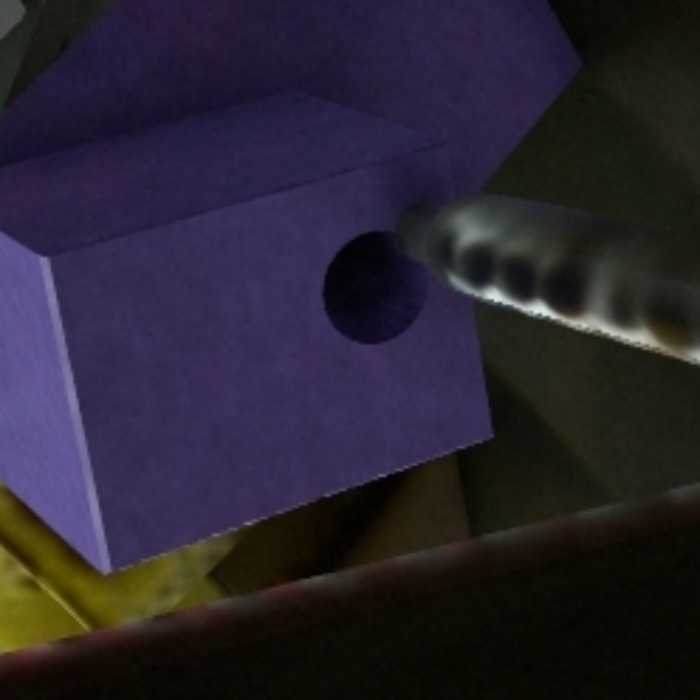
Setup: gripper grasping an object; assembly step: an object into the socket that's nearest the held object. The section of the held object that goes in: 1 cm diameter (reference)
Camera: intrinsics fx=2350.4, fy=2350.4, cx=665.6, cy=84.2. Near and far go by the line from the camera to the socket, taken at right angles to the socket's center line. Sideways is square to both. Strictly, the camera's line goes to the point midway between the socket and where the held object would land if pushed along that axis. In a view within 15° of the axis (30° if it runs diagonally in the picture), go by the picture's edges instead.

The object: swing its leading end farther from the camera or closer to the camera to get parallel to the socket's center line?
Closer

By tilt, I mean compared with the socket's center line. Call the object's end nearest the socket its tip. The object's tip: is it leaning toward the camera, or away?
away

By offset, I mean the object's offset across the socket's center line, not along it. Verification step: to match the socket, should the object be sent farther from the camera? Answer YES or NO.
NO

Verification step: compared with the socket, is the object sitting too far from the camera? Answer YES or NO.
YES

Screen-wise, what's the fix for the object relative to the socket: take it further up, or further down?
Take it further down on the screen.

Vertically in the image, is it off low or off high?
High

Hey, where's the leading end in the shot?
(423, 231)

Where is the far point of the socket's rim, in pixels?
(422, 307)

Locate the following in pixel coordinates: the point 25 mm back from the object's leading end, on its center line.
(528, 257)

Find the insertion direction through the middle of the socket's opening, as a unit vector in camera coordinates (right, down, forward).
[-0.54, -0.14, 0.83]

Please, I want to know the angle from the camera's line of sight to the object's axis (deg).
23

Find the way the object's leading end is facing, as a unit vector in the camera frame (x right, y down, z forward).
[-0.47, -0.04, 0.88]

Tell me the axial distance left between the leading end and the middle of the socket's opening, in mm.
1.6

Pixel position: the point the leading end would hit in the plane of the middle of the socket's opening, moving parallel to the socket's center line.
(415, 228)
